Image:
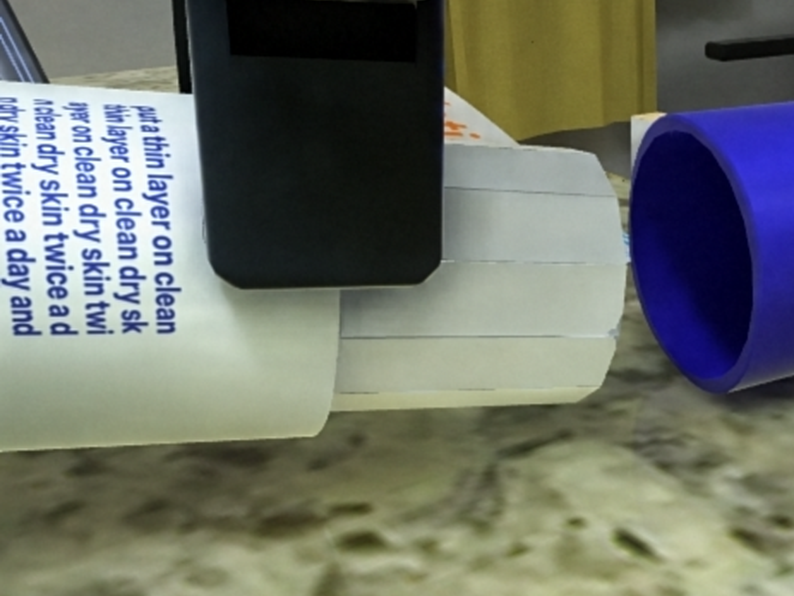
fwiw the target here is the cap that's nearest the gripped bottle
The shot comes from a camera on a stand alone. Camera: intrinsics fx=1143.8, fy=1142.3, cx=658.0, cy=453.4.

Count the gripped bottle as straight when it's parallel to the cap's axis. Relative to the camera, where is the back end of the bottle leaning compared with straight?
Toward the camera
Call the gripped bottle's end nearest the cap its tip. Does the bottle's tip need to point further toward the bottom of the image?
No
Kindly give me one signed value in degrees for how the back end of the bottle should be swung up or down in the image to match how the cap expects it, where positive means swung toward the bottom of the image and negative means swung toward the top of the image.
+10°
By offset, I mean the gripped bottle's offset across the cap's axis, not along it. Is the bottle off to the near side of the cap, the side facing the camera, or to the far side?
near
